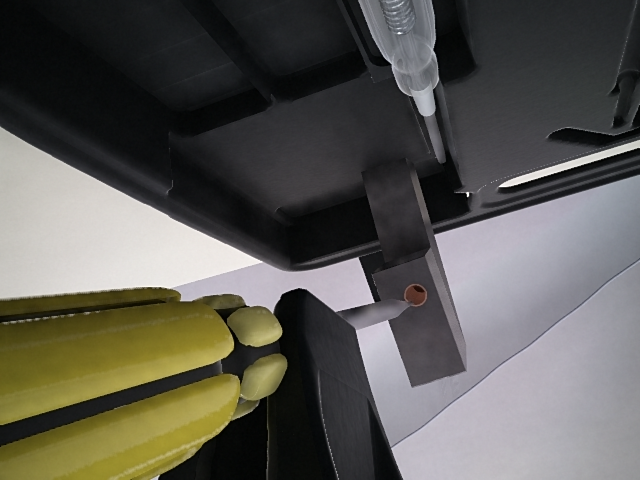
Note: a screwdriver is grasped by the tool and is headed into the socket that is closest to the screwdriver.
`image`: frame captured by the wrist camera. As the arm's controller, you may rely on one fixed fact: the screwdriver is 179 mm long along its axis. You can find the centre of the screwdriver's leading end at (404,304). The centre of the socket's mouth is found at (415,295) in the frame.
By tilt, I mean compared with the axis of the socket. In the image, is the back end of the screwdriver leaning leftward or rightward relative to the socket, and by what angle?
Leftward, 11°

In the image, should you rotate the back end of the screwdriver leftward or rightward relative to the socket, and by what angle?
Rightward, 11°

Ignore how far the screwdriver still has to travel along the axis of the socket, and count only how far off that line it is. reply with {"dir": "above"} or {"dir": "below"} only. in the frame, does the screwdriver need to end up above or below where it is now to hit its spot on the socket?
{"dir": "above"}

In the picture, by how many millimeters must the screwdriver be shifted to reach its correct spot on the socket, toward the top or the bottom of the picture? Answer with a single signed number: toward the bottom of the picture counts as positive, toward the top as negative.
-1.9 mm

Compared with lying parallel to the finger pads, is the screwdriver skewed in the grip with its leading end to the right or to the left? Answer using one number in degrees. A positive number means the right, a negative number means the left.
0

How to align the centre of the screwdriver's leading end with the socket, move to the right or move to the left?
right

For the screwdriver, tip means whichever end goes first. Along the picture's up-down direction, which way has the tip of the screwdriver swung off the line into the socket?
Downward

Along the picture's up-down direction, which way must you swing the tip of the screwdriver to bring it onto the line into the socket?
Upward
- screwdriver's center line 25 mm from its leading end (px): (376,312)
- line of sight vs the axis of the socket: 9°
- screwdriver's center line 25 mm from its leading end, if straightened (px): (395,320)
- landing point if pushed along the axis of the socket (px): (406,301)
